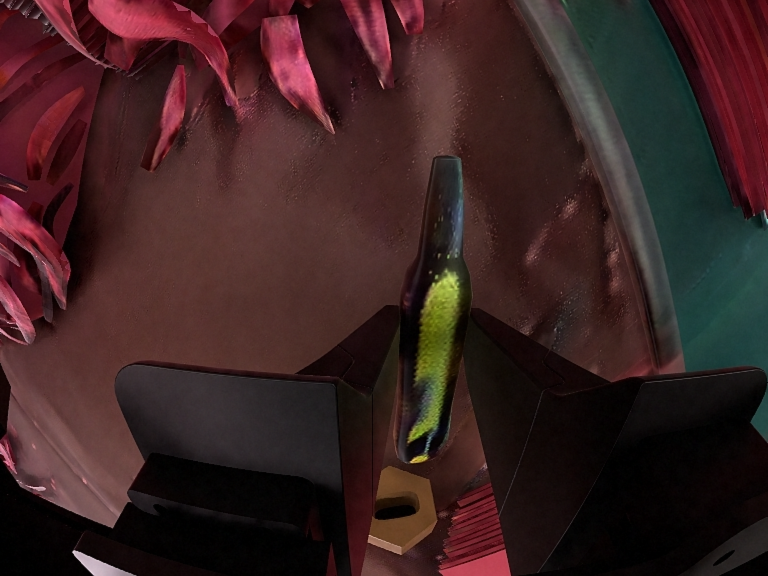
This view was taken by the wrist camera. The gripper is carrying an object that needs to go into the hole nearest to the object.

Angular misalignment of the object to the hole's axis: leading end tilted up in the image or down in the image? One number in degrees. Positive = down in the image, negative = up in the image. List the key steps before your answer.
Leading end at [417, 458]
50 mm back along its center line: [429, 366]
If it were straight, that would be at [423, 399]
The difference has a component of 35.4 px up in the image
At about 3.01 px/mm, that's 35.4 / 3.01 = 11.8 mm
Its rear end leans asin(11.8 / 50) = 14° that way, so its leading end points down in the image
Answer: 14

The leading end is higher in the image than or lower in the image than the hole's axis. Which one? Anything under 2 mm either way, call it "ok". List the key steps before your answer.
Leading end at [417, 458], hole at [394, 505]
Gap along the axis ≈ 23.2 mm
Pushed straight in, it lands at [415, 474]
Its miss has a component of 30.1 px up in the image
Scale that way ≈ 2.16 px/mm
Offset = 30.1 / 2.16 = 13.9 mm
Answer: higher

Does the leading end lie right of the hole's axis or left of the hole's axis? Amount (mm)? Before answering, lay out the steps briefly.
Leading end at [417, 458], hole at [394, 505]
Gap along the axis ≈ 23.2 mm
Pushed straight in, it lands at [415, 474]
Its miss has a component of 21.7 px right
Scale that way ≈ 2.33 px/mm
Offset = 21.7 / 2.33 = 9.3 mm
Answer: right, 9.3 mm

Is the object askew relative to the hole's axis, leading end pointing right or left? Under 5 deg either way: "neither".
neither
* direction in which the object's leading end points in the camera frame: [-0.01, 0.84, 0.54]
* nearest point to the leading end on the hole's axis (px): [393, 492]
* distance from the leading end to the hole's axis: 16.7 mm
